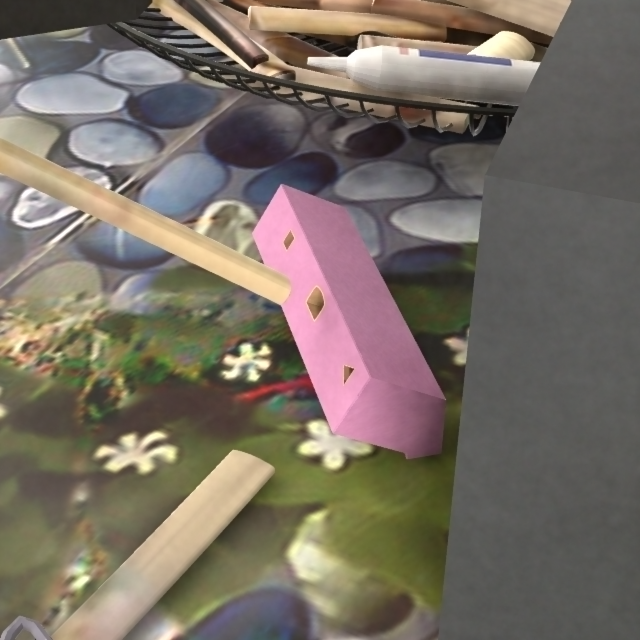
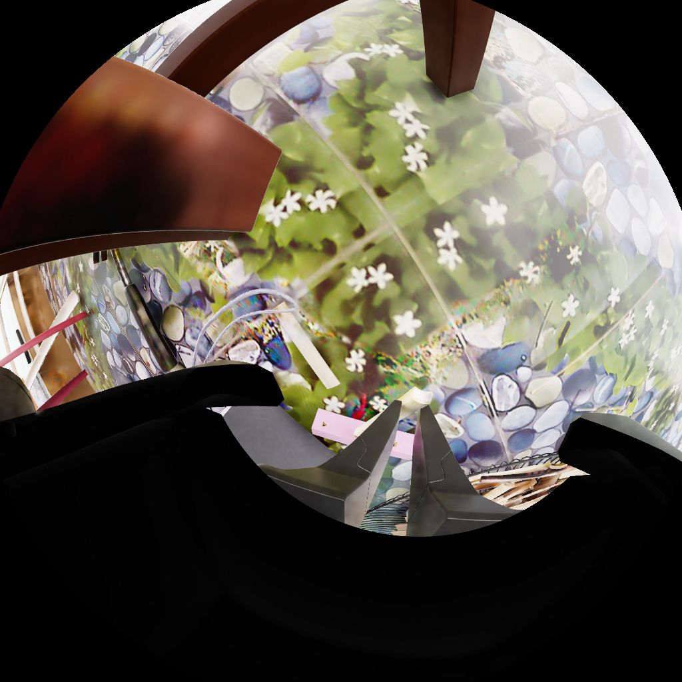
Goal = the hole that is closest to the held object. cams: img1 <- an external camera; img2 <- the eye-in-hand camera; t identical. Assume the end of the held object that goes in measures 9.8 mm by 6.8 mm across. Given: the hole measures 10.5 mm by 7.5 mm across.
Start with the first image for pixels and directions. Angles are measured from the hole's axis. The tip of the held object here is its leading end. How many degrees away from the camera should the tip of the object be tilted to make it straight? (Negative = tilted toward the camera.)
3°

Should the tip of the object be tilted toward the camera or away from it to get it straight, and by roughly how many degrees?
Away from the camera, 3°

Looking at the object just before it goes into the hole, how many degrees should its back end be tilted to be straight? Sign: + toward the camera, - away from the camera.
+3°

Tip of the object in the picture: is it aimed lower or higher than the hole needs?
lower

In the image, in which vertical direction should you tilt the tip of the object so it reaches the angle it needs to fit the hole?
Up

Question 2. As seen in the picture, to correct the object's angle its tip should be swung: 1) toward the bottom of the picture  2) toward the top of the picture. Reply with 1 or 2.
2

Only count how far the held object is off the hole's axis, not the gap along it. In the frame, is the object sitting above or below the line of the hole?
Above

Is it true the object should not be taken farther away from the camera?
No

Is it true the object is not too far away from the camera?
Yes
